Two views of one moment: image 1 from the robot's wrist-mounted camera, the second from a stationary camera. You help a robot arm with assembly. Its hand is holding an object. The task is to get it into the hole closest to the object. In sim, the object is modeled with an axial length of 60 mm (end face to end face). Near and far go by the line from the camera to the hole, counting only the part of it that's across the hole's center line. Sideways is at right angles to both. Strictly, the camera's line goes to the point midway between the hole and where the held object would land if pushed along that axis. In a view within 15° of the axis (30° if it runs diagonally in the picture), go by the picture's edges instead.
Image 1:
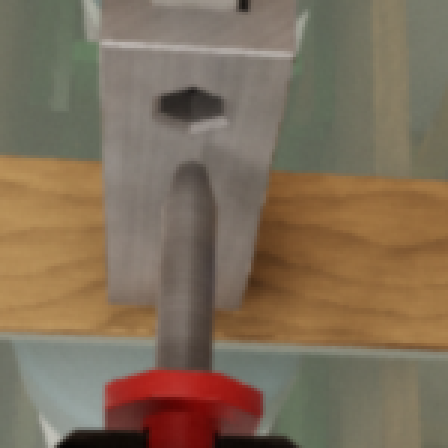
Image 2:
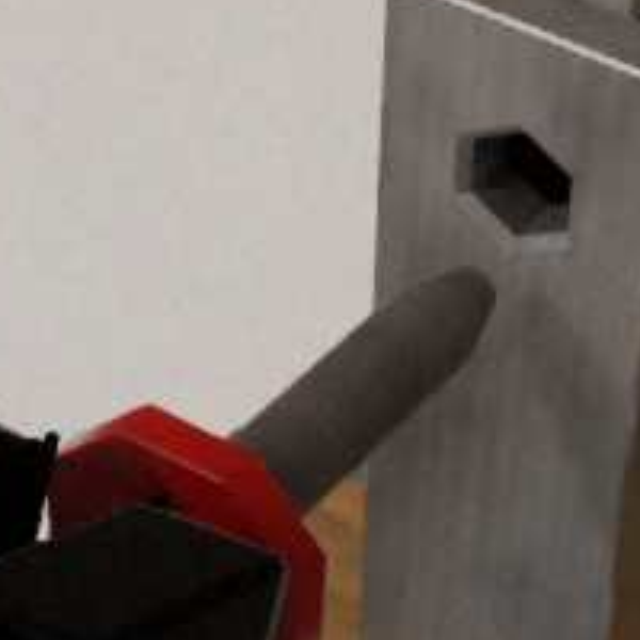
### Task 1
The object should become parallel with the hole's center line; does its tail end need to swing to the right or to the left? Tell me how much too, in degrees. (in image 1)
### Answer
0 degrees
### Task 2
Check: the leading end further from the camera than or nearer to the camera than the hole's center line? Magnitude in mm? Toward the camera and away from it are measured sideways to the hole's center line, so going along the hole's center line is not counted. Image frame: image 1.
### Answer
5 mm further
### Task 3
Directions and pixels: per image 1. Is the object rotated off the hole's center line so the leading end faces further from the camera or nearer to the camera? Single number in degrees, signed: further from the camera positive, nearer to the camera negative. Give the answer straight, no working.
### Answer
1
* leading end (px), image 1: [191, 167]
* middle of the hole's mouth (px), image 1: [192, 110]
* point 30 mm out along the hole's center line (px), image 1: [182, 368]
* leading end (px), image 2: [475, 288]
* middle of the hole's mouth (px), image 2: [514, 190]
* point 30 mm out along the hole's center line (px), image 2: [216, 460]
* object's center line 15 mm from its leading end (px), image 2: [332, 418]
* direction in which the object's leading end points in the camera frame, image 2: [0.42, -0.49, 0.76]
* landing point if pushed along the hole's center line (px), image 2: [513, 251]
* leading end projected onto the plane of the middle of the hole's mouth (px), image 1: [192, 132]
